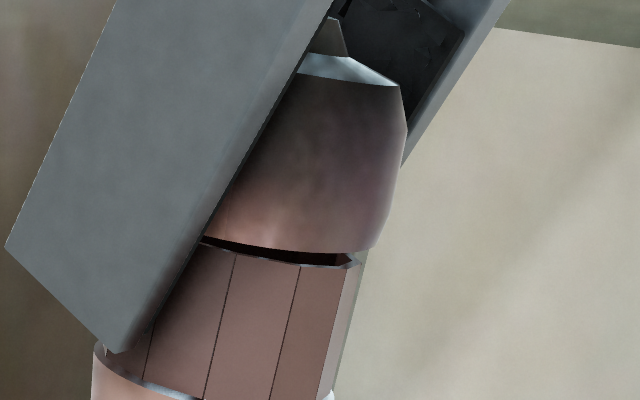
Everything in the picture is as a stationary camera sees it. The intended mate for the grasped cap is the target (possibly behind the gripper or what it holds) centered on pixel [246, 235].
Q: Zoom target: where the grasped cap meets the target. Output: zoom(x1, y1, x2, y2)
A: zoom(30, 0, 400, 370)
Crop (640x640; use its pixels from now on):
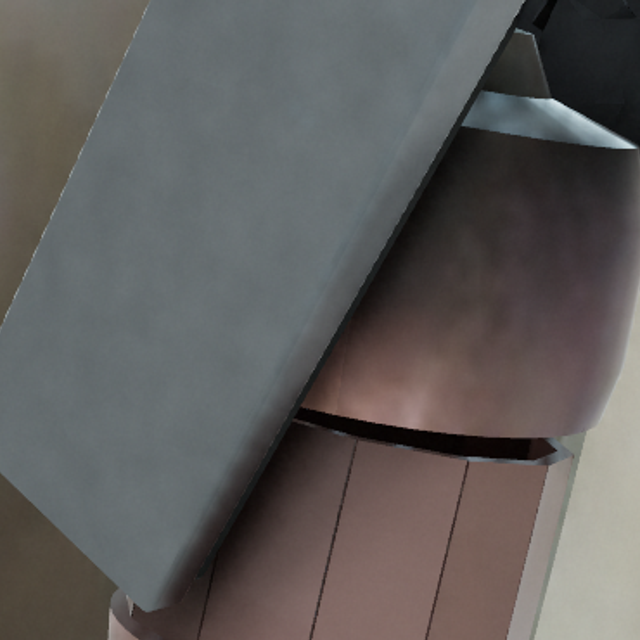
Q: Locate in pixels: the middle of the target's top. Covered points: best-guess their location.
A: (373, 407)
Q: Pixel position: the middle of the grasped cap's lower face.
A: (380, 373)
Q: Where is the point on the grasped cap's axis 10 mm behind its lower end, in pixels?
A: (401, 259)
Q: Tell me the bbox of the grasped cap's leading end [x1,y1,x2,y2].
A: [152, 317, 604, 438]
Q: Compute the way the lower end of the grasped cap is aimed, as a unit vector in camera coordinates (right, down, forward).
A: [-0.19, 0.97, 0.17]
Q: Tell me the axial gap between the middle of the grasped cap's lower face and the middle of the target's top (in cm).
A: 0.29
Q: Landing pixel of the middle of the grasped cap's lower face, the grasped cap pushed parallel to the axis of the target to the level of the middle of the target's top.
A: (372, 405)
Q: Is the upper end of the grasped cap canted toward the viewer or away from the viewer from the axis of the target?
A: Toward
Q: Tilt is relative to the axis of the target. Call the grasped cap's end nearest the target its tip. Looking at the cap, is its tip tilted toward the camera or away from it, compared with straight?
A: away
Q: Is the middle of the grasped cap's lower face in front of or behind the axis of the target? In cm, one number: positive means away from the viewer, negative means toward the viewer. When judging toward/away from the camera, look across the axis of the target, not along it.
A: 0.06
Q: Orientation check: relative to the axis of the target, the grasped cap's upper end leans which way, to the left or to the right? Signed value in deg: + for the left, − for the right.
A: 2
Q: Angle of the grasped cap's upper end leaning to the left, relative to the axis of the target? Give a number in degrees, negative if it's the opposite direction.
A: 2
